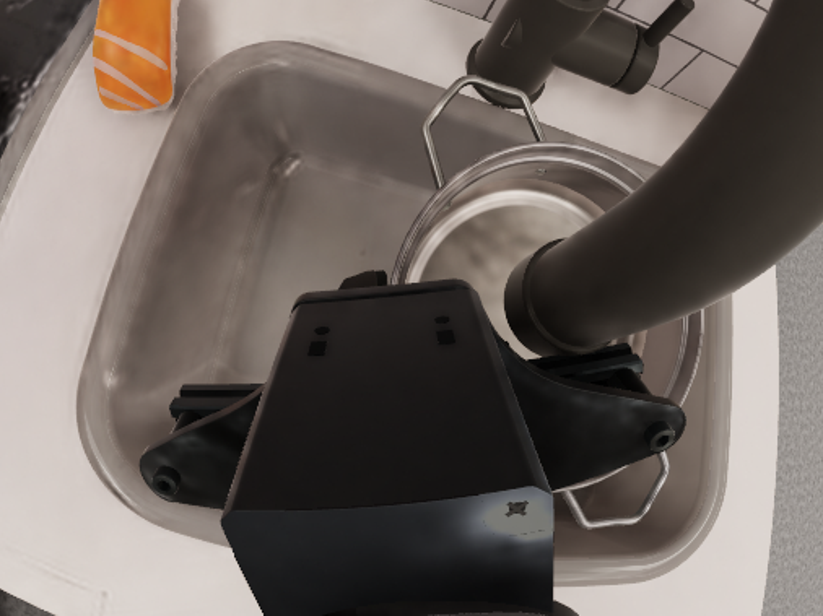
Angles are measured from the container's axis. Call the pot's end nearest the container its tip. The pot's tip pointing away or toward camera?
away

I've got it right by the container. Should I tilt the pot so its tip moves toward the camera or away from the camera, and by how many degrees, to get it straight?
Tip toward the camera, 5.0°

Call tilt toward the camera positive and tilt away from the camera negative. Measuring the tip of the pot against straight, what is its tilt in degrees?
-5.0°

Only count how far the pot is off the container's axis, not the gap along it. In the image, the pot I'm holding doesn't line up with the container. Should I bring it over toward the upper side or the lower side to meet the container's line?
upper

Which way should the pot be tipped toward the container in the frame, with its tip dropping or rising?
dropping

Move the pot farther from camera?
No

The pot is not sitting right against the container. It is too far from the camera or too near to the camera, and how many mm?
Too far from the camera, by 10 mm.

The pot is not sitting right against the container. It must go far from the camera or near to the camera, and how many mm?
Near to the camera, by 10 mm.
